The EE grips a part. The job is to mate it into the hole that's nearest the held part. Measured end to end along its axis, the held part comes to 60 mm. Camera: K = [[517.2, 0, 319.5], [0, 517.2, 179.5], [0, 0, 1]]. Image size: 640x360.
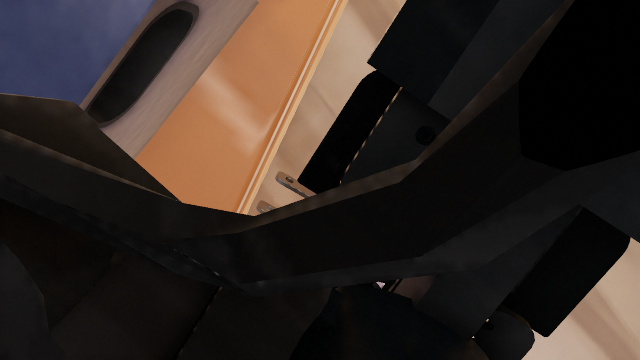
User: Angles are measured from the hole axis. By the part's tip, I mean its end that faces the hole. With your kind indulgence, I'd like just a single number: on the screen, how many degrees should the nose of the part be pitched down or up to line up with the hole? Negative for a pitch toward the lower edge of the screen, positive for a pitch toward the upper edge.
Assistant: +12°
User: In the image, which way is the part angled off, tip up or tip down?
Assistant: Tip down
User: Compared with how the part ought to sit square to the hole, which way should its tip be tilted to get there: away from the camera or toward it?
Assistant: Away from the camera
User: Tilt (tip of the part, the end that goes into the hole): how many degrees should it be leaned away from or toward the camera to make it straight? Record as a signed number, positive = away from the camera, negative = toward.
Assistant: 6°
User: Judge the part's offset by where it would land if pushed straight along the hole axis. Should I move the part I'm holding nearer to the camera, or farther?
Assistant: I should move it nearer.
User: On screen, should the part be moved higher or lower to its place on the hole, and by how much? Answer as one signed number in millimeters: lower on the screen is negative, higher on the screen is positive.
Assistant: +2.7 mm
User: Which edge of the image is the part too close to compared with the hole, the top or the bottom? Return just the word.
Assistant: bottom
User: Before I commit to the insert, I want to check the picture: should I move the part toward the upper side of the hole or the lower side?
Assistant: Move it toward the upper side in the picture.
